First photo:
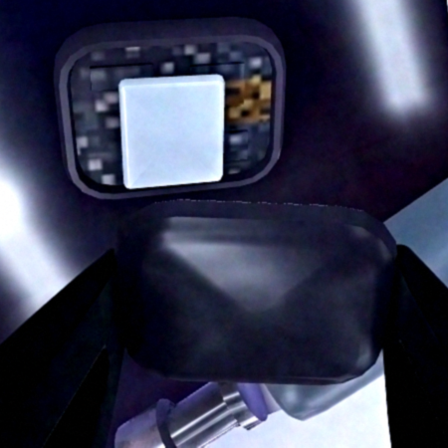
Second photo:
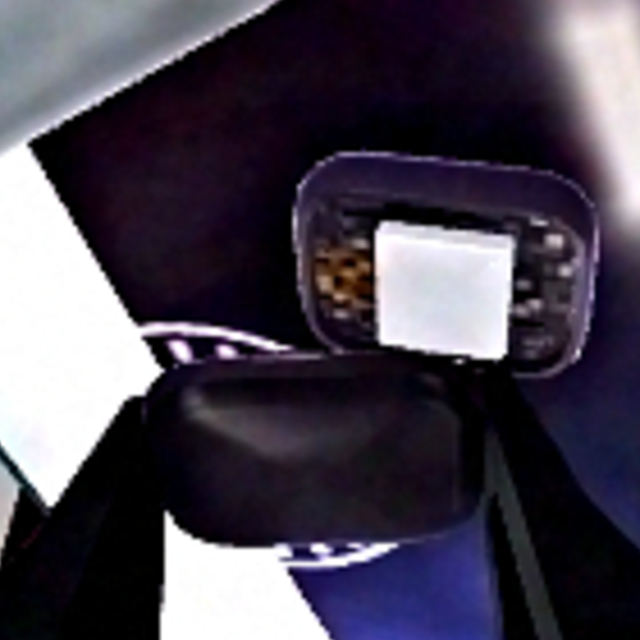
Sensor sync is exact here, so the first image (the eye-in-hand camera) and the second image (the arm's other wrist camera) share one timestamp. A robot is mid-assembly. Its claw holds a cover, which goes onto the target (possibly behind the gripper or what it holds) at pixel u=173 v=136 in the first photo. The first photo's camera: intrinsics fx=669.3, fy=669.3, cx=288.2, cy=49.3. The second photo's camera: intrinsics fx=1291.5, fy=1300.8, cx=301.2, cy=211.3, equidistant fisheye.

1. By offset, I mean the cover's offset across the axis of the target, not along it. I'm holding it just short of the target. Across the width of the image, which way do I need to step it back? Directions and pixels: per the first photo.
To the left.

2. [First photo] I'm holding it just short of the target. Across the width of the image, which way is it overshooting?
To the right.

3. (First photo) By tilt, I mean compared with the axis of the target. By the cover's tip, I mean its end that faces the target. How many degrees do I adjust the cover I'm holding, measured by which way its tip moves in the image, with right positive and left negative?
-13°

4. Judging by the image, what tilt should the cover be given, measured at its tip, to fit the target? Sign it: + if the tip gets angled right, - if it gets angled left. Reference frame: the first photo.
-13°

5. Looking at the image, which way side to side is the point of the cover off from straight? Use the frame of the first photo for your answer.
Right

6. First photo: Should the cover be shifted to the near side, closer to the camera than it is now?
Yes

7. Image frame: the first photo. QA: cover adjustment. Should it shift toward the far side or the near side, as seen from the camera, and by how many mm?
Near side, 9.1 mm

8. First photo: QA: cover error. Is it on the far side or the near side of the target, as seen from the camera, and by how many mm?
Far side, 9.1 mm
